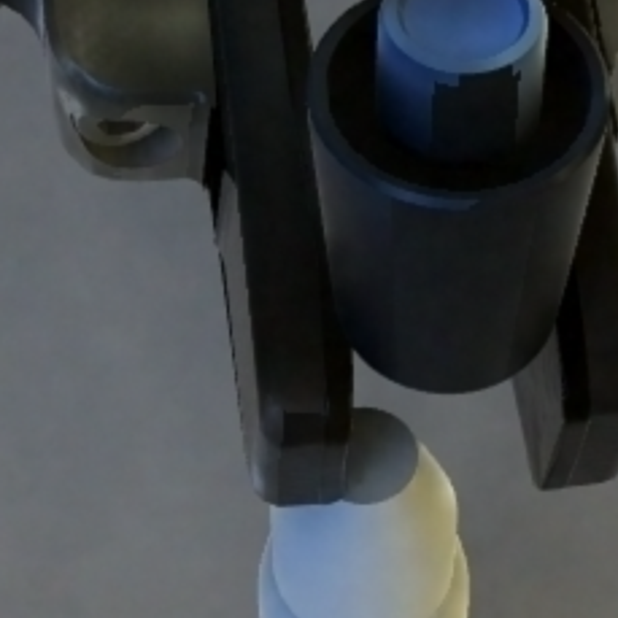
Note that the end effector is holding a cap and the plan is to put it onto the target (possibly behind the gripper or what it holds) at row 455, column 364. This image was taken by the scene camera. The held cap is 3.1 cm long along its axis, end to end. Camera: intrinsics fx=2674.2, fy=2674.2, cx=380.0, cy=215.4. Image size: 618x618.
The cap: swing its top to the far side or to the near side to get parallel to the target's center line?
Near side
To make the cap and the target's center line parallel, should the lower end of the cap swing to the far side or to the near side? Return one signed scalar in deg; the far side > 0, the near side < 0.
+6
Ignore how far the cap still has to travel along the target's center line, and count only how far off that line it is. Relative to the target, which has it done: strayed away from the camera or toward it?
away
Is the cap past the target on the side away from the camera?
Yes
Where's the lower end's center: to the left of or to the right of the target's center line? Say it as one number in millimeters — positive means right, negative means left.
+5.5
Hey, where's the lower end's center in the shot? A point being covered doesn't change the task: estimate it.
[445, 305]
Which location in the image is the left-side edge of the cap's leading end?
[333, 301]
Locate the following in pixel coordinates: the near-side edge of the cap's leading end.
[444, 399]
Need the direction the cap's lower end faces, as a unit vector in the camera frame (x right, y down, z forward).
[-0.01, 0.60, 0.80]
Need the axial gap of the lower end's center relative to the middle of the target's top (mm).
16.5 mm
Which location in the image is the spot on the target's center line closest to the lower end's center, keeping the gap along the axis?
[364, 347]
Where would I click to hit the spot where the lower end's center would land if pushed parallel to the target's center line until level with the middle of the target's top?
[439, 414]
